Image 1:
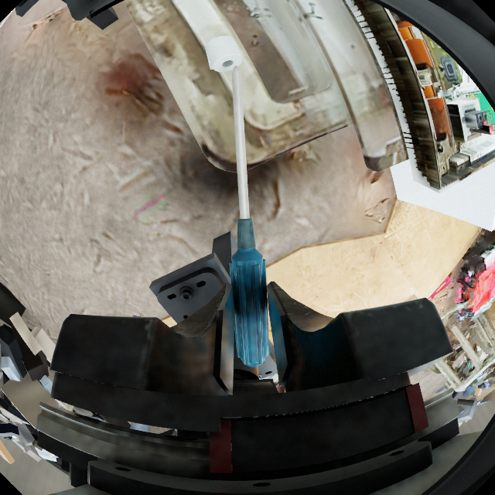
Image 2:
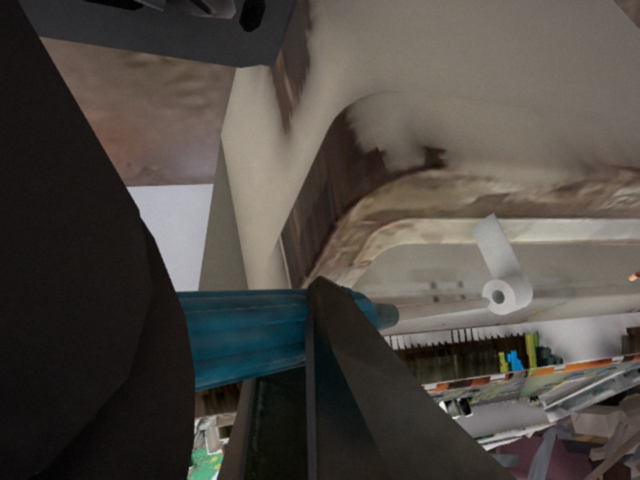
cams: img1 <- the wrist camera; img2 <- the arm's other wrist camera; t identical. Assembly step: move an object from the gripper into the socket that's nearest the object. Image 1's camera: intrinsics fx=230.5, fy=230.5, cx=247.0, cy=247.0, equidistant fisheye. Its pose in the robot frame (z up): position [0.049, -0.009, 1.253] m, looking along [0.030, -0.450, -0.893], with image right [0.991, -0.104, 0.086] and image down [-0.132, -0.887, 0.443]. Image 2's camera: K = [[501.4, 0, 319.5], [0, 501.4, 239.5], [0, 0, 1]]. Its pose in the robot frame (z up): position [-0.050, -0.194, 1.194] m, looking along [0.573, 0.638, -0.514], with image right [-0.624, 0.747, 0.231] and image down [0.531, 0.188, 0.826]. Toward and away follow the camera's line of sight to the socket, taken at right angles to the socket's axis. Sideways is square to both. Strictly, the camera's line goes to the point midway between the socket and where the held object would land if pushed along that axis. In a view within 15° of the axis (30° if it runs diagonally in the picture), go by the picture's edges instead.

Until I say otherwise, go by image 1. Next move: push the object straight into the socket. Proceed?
Not yet. Tilt the object's rear end 16 deg right, pivoting on its leading end. Shift the object 4.0 mm left and 0.7 mm closer to the camera. Then guide it straight in.
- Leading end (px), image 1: (235, 65)
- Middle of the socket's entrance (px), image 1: (227, 63)
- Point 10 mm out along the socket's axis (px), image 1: (232, 75)
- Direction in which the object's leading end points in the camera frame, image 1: [-0.05, -0.97, -0.25]
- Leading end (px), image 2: (489, 301)
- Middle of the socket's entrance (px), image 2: (498, 297)
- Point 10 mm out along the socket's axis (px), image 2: (486, 301)
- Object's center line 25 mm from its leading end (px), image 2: (468, 304)
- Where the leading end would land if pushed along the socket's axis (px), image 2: (492, 300)
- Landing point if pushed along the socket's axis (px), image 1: (234, 62)
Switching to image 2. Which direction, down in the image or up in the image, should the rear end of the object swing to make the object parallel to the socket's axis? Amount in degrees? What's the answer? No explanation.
5 deg down
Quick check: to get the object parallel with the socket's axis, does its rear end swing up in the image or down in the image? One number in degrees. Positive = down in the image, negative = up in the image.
+5
